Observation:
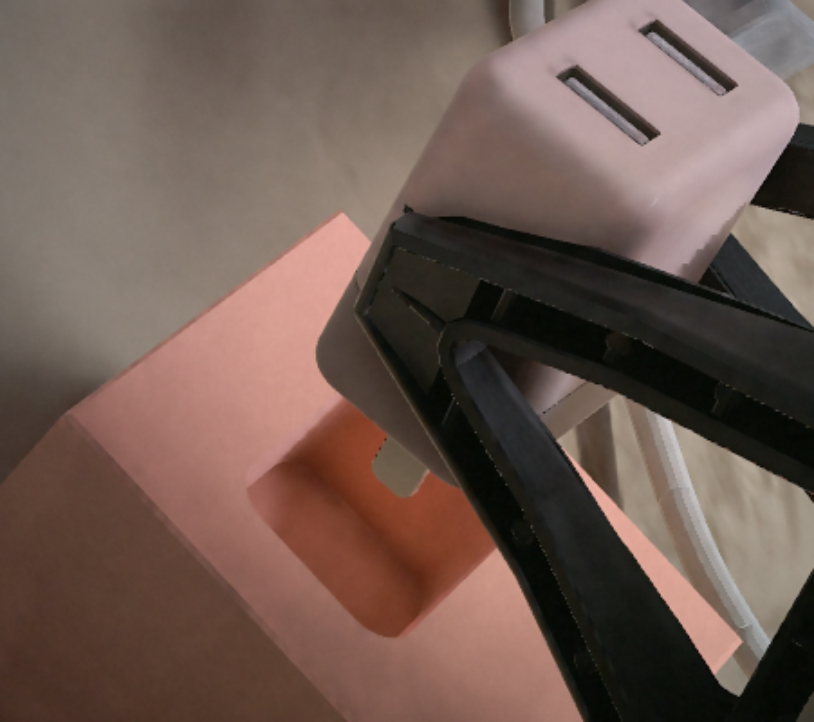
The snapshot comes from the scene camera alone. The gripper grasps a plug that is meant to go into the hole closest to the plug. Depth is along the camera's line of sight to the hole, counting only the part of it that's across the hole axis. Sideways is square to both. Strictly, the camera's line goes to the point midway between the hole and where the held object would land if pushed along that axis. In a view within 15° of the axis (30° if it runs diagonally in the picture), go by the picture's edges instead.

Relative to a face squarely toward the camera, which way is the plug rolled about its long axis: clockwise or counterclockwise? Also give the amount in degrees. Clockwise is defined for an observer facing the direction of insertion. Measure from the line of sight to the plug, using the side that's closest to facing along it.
Clockwise, 15°

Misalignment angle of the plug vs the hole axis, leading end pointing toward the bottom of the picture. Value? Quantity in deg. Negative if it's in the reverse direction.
12

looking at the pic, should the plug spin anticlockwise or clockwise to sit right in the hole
anticlockwise

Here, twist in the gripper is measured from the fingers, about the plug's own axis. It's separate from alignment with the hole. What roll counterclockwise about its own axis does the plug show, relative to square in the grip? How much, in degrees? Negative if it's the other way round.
1

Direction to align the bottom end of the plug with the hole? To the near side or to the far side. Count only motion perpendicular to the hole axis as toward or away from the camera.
Far side

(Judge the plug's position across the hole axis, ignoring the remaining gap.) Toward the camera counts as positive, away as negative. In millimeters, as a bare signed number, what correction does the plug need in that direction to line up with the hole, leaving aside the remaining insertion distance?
-20.2
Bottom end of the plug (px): (417, 465)
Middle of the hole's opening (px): (396, 489)
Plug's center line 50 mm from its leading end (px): (601, 159)
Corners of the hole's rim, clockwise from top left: (228, 483), (404, 337), (551, 495), (387, 654)
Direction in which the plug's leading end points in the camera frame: [-0.42, 0.69, 0.58]
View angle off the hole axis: 48°
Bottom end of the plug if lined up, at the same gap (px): (497, 392)
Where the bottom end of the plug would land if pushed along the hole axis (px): (315, 564)
